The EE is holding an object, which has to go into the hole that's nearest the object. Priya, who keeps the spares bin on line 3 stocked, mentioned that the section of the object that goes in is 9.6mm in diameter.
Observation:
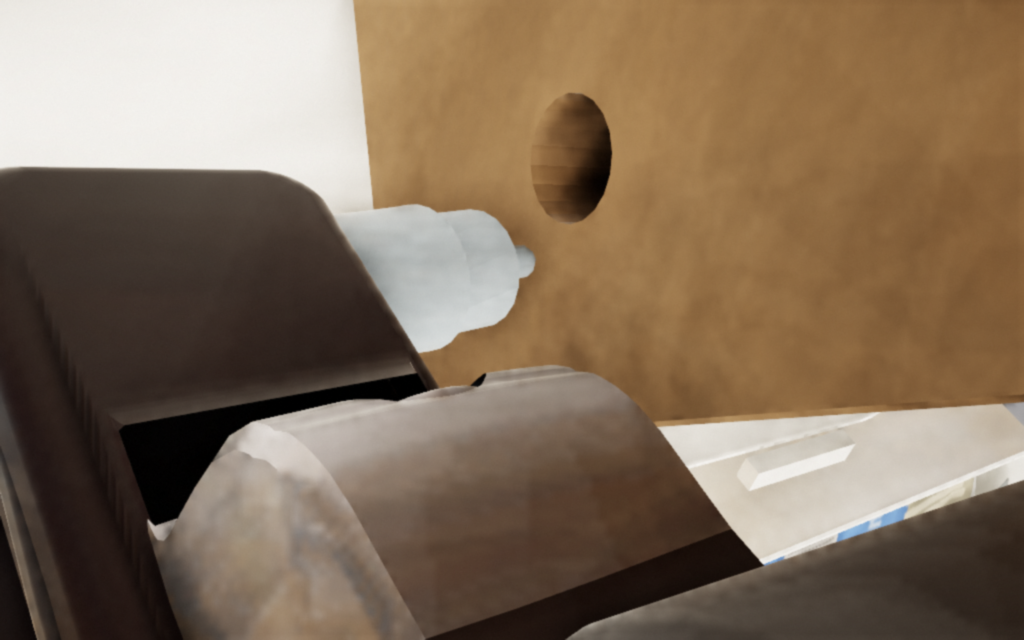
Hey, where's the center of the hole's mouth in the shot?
(569, 158)
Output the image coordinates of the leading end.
(530, 259)
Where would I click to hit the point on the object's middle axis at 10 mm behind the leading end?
(445, 273)
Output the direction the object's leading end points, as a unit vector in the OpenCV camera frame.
[0.68, -0.15, 0.72]
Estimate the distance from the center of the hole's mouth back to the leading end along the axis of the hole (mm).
2.2 mm
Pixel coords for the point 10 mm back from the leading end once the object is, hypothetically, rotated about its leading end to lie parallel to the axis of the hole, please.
(430, 260)
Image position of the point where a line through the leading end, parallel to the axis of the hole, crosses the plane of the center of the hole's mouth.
(550, 259)
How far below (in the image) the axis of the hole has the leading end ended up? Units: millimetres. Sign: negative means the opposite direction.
8.6
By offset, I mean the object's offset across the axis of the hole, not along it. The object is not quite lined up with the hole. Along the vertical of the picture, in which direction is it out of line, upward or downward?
Downward
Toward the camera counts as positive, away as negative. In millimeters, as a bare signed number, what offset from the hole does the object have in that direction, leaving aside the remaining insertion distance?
-2.2
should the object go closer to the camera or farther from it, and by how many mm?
closer to the camera, 2.2 mm
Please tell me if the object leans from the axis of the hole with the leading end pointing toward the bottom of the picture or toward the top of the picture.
up
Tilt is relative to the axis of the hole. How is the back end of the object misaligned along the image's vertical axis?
Tilted down
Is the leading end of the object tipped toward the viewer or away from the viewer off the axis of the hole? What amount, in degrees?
away, 12 degrees
